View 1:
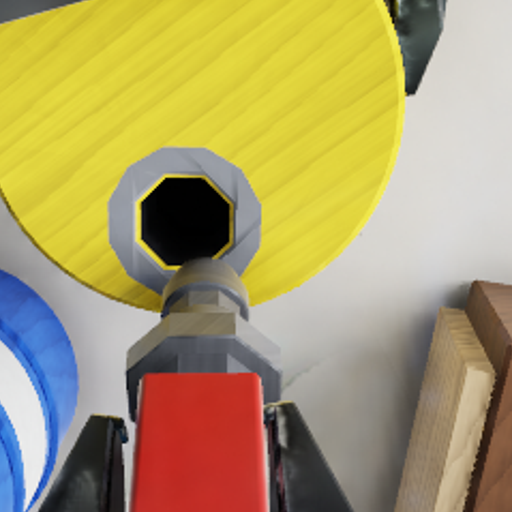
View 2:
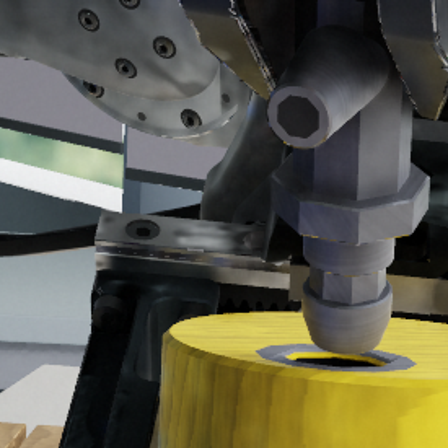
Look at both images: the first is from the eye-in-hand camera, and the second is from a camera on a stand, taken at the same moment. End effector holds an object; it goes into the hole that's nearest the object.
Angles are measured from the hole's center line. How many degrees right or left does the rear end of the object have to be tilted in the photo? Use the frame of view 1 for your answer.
5° left.

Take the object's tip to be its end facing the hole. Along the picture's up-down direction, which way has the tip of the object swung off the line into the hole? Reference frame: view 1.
Upward

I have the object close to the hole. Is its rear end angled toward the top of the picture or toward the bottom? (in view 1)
Bottom

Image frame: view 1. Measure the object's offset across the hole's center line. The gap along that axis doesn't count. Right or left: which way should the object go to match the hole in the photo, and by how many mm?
Left, 3.5 mm

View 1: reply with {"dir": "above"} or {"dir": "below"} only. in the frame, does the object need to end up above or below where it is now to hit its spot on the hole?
{"dir": "above"}

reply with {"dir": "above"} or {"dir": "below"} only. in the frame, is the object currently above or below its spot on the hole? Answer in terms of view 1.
{"dir": "below"}

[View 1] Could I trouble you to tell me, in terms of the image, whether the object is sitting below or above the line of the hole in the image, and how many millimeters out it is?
Below, 7.7 mm
